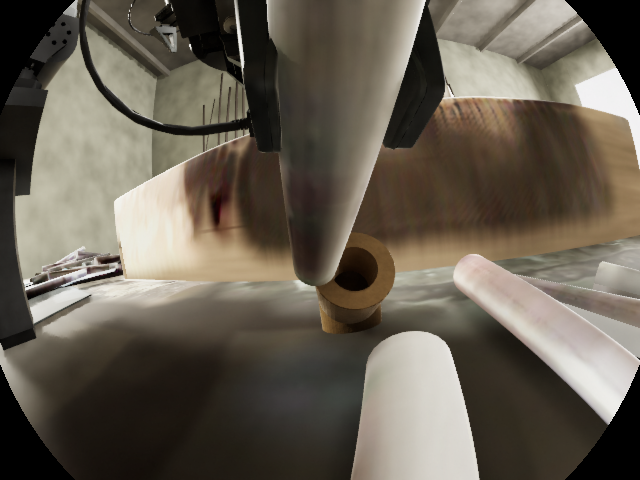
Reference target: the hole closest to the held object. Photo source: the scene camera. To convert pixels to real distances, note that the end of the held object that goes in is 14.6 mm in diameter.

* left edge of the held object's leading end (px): (293, 265)
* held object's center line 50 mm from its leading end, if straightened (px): (288, 127)
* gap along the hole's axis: 10 mm
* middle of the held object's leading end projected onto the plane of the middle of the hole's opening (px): (316, 278)
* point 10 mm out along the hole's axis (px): (357, 256)

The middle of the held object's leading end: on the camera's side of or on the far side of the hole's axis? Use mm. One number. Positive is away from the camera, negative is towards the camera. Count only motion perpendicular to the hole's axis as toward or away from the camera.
-4

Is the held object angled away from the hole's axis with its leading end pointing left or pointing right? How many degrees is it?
left, 7°

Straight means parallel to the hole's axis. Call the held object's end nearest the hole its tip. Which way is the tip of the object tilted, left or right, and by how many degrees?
Left, 7 degrees
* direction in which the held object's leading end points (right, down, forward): [-0.07, 0.53, 0.84]
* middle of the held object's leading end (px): (314, 267)
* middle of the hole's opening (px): (354, 268)
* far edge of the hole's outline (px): (354, 246)

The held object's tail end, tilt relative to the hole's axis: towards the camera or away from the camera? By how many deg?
away, 4°
